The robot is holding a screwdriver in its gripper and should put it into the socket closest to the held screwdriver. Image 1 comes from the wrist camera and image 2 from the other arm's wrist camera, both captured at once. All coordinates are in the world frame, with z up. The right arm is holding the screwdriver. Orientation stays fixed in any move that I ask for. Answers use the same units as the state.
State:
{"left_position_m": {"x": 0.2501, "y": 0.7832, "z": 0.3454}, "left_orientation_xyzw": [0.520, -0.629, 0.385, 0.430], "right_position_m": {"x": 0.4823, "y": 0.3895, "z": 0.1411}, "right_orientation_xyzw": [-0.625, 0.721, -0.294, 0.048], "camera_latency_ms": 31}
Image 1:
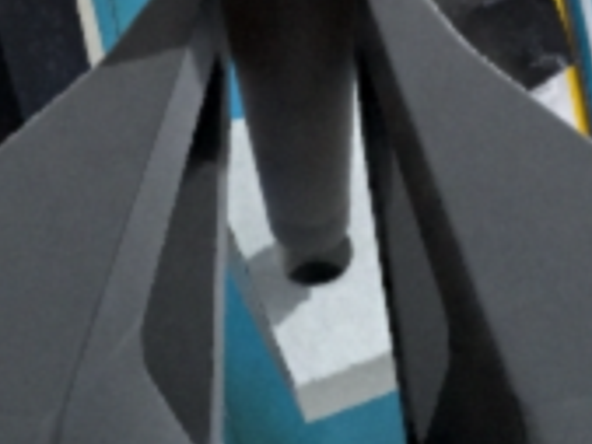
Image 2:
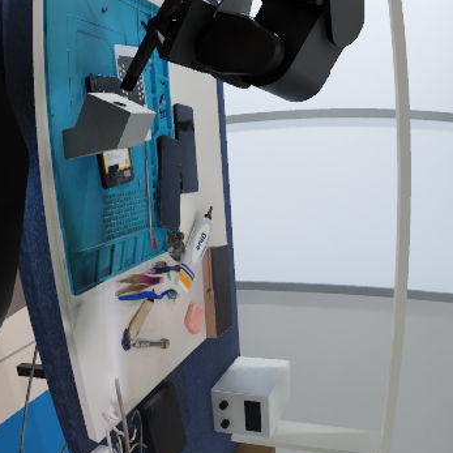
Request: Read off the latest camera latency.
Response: 31 ms

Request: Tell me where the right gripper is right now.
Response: {"x": 0.4823, "y": 0.3895, "z": 0.1411}
